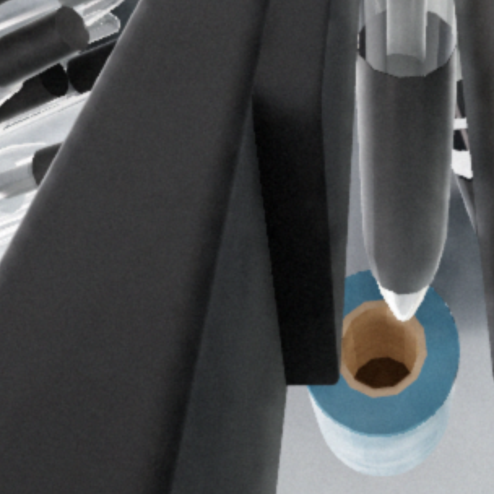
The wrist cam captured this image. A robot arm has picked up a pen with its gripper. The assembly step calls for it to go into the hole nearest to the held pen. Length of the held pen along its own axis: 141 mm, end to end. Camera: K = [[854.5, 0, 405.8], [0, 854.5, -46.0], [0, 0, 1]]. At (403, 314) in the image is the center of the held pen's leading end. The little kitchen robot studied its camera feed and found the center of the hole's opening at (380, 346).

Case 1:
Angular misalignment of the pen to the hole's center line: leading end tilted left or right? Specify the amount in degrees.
left, 1°
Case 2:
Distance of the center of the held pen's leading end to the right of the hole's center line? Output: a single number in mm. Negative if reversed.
+3.7
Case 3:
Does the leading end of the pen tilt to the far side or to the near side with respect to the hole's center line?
near side
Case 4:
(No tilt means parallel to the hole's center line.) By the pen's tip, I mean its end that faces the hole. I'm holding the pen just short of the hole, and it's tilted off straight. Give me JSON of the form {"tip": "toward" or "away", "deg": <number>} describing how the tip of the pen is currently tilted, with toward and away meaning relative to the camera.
{"tip": "toward", "deg": 10}
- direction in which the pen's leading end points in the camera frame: [-0.01, 0.77, 0.64]
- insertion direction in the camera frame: [0.00, 0.65, 0.76]
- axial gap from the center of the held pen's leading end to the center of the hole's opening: 15.8 mm
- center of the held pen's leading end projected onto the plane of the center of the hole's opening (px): (403, 346)
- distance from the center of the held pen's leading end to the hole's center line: 3.7 mm
